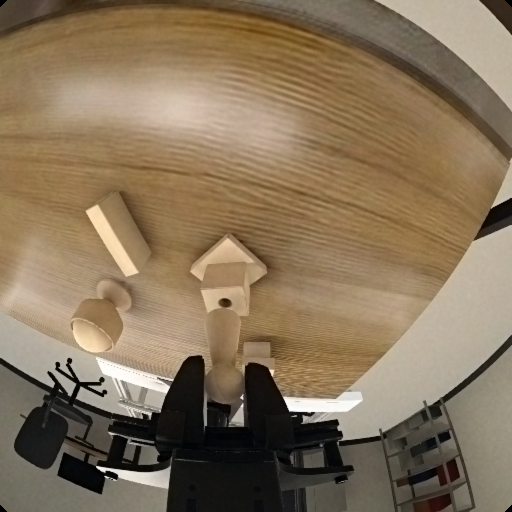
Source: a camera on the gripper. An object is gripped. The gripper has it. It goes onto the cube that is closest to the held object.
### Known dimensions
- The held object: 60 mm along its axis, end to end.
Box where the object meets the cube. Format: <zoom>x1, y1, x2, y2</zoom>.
<zoom>90, 200, 310, 420</zoom>
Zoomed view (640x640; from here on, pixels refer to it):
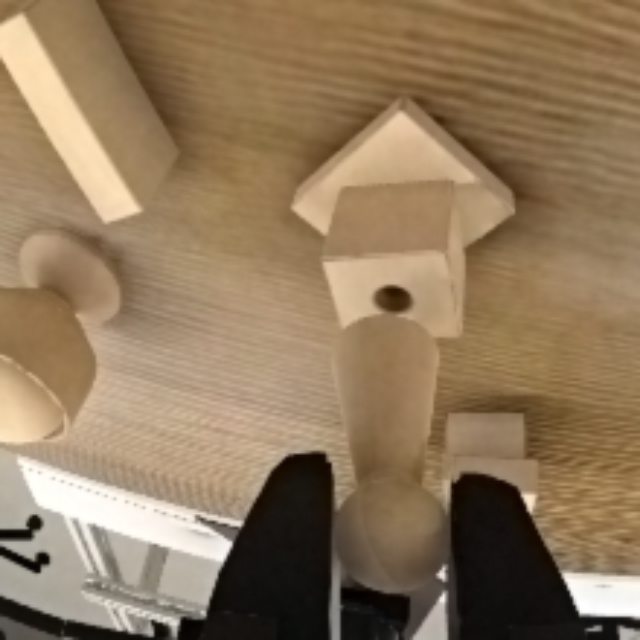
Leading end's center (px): (384, 356)
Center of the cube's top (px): (393, 300)
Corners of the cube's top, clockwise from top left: (317, 258), (448, 251), (463, 338), (344, 342)
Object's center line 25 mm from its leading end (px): (387, 435)
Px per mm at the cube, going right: 4.1
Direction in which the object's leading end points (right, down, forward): [-0.13, -0.40, 0.91]
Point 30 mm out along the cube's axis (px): (379, 397)
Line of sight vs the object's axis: 39°
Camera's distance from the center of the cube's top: 17.6 cm
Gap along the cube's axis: 18.5 mm
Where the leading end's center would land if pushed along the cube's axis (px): (392, 299)
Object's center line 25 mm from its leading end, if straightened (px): (372, 448)

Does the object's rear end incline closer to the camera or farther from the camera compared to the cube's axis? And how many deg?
11° closer

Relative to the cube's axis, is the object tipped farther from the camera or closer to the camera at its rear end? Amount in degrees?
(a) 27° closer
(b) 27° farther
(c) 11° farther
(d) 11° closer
d

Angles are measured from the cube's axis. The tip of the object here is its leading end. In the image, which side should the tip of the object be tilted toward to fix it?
Right
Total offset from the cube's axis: 0.3 mm
